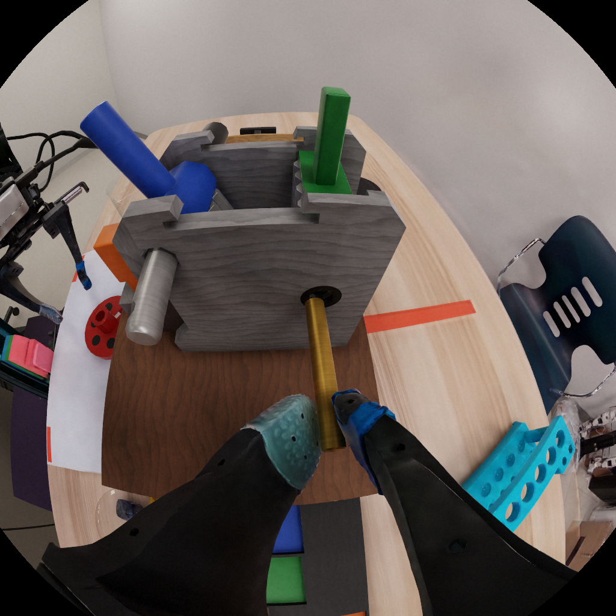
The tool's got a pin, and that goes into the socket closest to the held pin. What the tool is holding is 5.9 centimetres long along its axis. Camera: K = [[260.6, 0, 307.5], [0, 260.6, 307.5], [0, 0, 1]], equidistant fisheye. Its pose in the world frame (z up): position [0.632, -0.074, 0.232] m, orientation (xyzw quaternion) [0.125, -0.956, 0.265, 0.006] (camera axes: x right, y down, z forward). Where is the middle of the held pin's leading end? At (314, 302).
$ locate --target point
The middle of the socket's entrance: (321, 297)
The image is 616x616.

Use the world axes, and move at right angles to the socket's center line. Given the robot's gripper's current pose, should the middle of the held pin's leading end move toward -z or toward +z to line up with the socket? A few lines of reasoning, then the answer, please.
Move to the right ≈ 3.2 mm, along [-0.94, -0.29, 0.16]
Move further from the camera ≈ 1.9 mm, along [-0.15, -0.06, -0.99]
z: 3.2 × 0.16 + 1.9 × -0.99 = -1.4 mm
Answer: -z

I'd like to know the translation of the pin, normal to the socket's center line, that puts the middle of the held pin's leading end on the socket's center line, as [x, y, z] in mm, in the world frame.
[-3.3, -1.0, -1.3]

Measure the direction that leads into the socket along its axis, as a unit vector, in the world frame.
[0.30, -0.95, 0.01]

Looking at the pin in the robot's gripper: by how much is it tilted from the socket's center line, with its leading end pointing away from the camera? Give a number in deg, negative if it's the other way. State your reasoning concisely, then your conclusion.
If it were straight, the pin would be seen about 59° from end-on
It's seen about 51° from end-on
Its tail end leans 59 - 51 = 8° nearer to the camera, so its leading end points further from the camera
Answer: 8

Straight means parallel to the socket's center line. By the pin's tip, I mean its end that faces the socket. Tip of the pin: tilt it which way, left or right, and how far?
2° to the right

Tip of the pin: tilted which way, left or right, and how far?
2° to the left

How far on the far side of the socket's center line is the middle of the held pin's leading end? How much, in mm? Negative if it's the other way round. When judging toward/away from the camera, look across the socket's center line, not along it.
-1.9

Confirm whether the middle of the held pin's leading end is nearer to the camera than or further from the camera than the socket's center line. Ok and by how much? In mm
nearer, 1.9 mm

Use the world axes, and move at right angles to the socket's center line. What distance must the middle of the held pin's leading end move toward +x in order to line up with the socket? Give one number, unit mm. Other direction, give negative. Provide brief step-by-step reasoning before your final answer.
Move to the right ≈ 3.2 mm, along [-0.94, -0.29, 0.16]
Move further from the camera ≈ 1.9 mm, along [-0.15, -0.06, -0.99]
x: 3.2 × -0.94 + 1.9 × -0.15 = -3.3 mm
Answer: -3.3

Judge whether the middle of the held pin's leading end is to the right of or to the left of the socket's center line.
left

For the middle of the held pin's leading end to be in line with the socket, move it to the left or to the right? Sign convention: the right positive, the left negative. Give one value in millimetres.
3.2

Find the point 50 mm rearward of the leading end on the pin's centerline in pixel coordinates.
(330, 422)

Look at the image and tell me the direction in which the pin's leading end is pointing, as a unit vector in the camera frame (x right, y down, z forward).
[-0.09, -0.79, 0.61]

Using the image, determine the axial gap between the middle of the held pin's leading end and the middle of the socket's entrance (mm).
3.4 mm

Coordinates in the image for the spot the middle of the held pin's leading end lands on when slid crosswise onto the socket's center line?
(321, 304)

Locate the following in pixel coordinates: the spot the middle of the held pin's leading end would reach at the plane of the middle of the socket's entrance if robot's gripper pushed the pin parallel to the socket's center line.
(313, 295)
